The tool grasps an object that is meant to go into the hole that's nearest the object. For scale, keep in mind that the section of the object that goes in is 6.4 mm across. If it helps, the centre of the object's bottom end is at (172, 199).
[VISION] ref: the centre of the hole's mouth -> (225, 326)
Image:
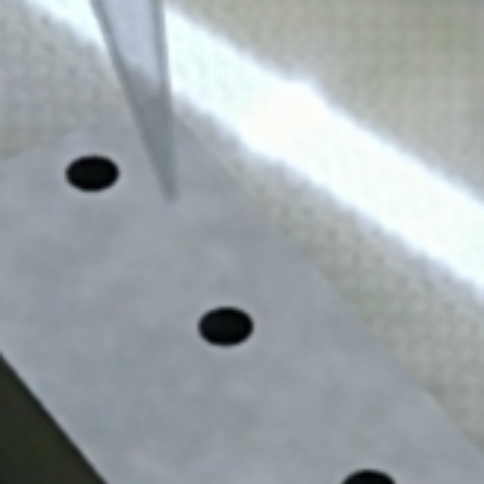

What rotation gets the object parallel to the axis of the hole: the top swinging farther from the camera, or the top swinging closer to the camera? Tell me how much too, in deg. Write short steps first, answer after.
If it were straight, the object would be seen about 46° from end-on
It's seen about 41° from end-on
Its top leans 46 - 41 = 5° closer to the camera, so its leading end points farther from the camera
Answer: farther, 5°
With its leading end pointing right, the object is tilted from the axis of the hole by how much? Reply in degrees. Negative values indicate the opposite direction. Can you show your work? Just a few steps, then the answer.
Leading end at (172, 199)
30 mm back along its center line: (134, 33)
If it were straight, that would be at (168, 15)
The difference has a component of 34.1 px left
At about 8.59 px/mm, that's 34.1 / 8.59 = 4.0 mm
Its top leans asin(4.0 / 30) = 8° that way, so its leading end points right
Answer: 8
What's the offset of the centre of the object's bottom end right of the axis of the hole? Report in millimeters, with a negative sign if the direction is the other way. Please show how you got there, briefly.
Leading end at (172, 199), hole at (225, 326)
Gap along the axis ≈ 25.9 mm
Pushed straight in, it lands at (175, 346)
Its miss has a component of 50.8 px left
Scale that way ≈ 7.94 px/mm
Offset = 50.8 / 7.94 = 6.4 mm
Answer: -6.4
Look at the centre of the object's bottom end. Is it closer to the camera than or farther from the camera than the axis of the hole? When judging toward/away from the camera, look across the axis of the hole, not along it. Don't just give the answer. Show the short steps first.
Leading end at (172, 199), hole at (225, 326)
Gap along the axis ≈ 25.9 mm
Pushed straight in, it lands at (175, 346)
Its miss has a component of 18.8 px closer to the camera
Scale that way ≈ 5.7 px/mm
Offset = 18.8 / 5.7 = 3.3 mm
Answer: closer
